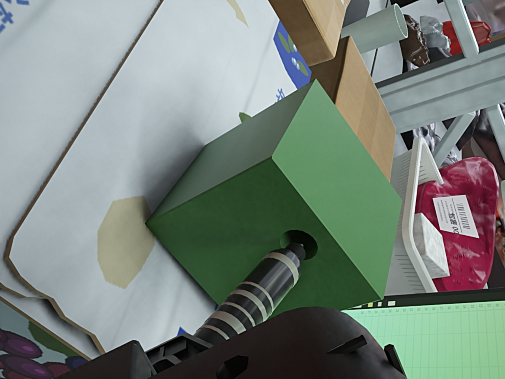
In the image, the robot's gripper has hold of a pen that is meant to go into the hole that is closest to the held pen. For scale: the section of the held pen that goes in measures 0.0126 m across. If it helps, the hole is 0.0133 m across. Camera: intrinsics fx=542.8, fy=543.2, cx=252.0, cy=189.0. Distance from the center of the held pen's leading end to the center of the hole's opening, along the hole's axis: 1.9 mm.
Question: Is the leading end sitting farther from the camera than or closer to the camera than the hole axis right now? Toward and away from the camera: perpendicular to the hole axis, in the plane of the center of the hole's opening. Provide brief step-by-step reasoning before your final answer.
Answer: Leading end at [301, 244], hole at [298, 245]
Gap along the axis ≈ 1.9 mm
Pushed straight in, it lands at [303, 241]
Its miss has a component of 5.4 px closer to the camera
Scale that way ≈ 2.16 px/mm
Offset = 5.4 / 2.16 = 2.5 mm
=> Closer

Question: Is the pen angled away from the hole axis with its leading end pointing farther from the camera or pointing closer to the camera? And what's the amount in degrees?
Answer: Farther, 2 degrees

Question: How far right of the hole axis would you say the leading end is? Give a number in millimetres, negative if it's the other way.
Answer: 0.9

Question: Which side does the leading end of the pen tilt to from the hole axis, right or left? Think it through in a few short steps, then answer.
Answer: Leading end at [301, 244]
50 mm back along its center line: [218, 342]
If it were straight, that would be at [253, 366]
The difference has a component of 41.9 px left
At about 3.8 px/mm, that's 41.9 / 3.8 = 11.0 mm
Its back end leans asin(11.0 / 50) = 13° that way, so its leading end points right
=> Right

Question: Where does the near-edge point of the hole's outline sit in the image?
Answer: [304, 231]

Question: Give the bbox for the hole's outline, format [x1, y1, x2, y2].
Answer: [279, 229, 317, 260]

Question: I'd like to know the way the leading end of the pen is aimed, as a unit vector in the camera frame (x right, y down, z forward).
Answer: [0.51, -0.44, 0.74]

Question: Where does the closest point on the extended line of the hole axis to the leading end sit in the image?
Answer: [297, 248]
